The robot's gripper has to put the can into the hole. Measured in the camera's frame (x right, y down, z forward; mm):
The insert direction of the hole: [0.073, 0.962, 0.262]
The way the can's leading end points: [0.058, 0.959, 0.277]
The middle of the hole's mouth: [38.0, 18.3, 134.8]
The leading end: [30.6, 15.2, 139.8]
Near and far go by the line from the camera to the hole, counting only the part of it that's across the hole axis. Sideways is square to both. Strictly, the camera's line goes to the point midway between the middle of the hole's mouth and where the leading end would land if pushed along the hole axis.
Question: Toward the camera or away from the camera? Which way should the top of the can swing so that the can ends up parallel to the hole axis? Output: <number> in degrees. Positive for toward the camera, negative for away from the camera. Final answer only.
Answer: -1

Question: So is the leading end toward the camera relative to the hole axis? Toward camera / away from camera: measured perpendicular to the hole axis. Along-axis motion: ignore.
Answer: no

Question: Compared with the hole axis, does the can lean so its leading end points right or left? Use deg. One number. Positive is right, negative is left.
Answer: -1

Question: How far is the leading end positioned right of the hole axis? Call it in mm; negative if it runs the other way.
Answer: -8.4
